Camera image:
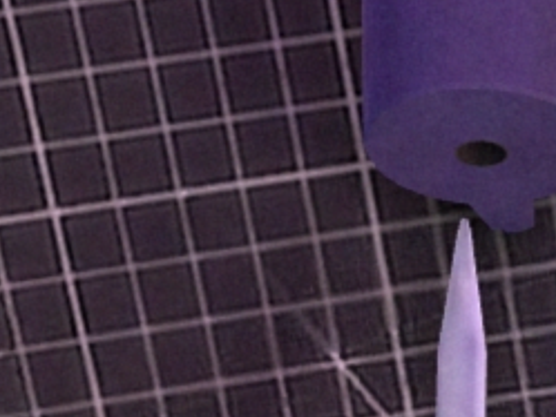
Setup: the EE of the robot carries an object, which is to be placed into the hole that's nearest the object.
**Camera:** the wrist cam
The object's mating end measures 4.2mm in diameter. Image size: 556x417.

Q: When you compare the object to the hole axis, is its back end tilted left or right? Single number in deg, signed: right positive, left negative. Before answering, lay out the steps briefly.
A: Leading end at (464, 220)
20 mm back along its center line: (462, 361)
If it were straight, that would be at (463, 376)
The difference has a component of 1.4 px left
At about 7.58 px/mm, that's 1.4 / 7.58 = 0.2 mm
Its back end leans asin(0.2 / 20) = 1° that way, so its leading end points right
=> -1
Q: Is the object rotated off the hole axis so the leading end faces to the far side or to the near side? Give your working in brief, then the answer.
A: If it were straight, the object would be seen about 68° from end-on
It's seen about 54° from end-on
Its back end leans 68 - 54 = 14° to the near side, so its leading end points to the far side
=> Far side
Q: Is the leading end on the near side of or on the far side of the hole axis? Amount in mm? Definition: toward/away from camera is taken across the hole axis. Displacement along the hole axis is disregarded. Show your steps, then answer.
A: Leading end at (464, 220), hole at (481, 153)
Gap along the axis ≈ 10.4 mm
Pushed straight in, it lands at (465, 137)
Its miss has a component of 15.6 px to the near side
Scale that way ≈ 3.77 px/mm
Offset = 15.6 / 3.77 = 4.1 mm
=> Near side, 4.1 mm
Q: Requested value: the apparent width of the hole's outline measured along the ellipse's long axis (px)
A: 49 px
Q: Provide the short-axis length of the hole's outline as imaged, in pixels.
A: 25 px
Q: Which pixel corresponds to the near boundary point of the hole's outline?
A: (482, 141)
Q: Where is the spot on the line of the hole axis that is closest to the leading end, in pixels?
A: (481, 234)
